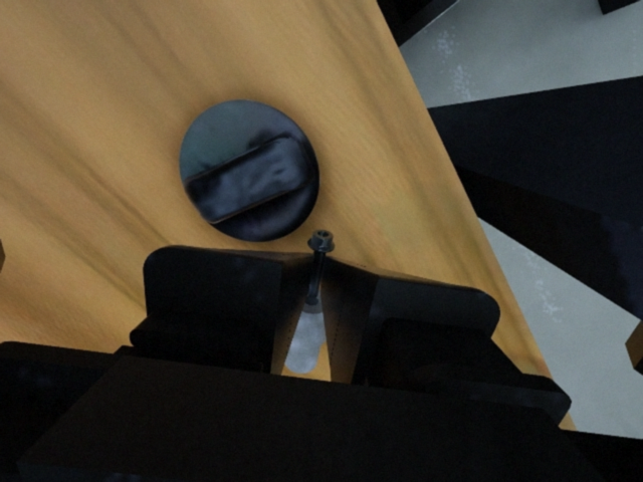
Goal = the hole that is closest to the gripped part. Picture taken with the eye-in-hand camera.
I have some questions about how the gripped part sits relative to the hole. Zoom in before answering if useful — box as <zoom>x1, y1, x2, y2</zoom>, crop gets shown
<zoom>260, 240, 370, 350</zoom>
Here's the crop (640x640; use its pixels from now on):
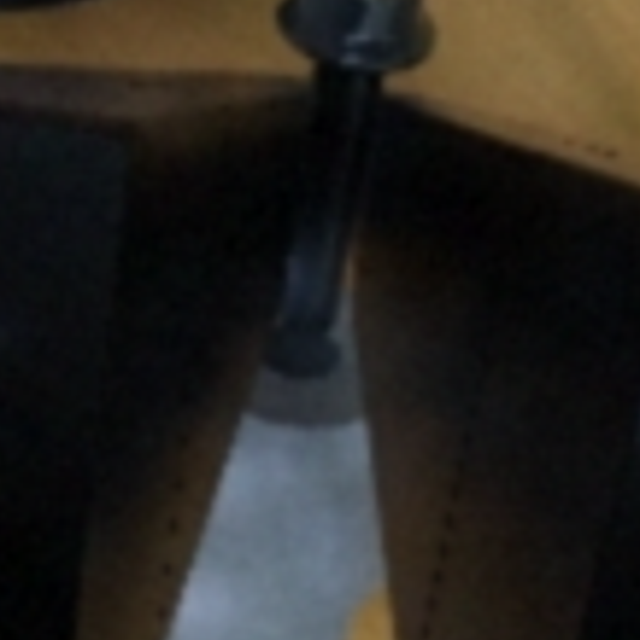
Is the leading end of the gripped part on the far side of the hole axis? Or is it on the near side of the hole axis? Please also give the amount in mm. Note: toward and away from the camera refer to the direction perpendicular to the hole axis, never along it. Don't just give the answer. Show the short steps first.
Leading end at (306, 315), hole at (297, 350)
Gap along the axis ≈ 2.7 mm
Pushed straight in, it lands at (302, 338)
Its miss has a component of 13.0 px to the far side
Scale that way ≈ 7.0 px/mm
Offset = 13.0 / 7.0 = 1.9 mm
So: 1.9 mm to the far side
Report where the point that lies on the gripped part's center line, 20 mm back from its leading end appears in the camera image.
(338, 134)
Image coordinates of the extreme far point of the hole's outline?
(302, 323)
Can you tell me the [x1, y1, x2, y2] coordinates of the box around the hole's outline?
[254, 322, 340, 380]
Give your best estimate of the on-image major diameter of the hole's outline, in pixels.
86
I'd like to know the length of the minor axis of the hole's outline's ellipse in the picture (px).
55
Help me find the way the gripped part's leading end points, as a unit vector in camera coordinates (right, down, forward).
[-0.15, 0.87, 0.47]
